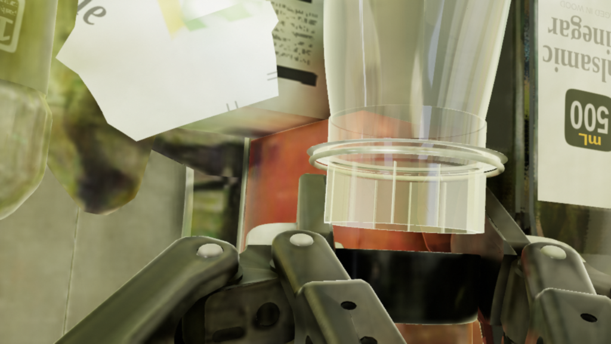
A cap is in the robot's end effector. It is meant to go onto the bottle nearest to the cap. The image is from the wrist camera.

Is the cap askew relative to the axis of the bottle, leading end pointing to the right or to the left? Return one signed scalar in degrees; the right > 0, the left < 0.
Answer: -1
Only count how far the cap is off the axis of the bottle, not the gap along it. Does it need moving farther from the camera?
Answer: No.
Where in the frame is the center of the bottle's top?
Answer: (400, 228)
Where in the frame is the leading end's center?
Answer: (397, 250)
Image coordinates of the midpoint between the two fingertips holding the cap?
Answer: (387, 207)
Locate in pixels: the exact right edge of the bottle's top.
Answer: (482, 233)
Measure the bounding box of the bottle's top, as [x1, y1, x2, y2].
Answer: [323, 221, 481, 234]
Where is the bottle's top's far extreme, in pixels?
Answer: (400, 231)
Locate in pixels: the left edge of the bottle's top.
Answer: (322, 222)
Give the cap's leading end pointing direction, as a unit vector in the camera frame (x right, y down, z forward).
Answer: [0.05, -0.99, 0.13]
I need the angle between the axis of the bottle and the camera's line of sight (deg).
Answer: 87°
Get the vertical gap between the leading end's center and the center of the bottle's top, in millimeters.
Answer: 4.9 mm
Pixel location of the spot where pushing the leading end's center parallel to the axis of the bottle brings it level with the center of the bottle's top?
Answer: (398, 231)
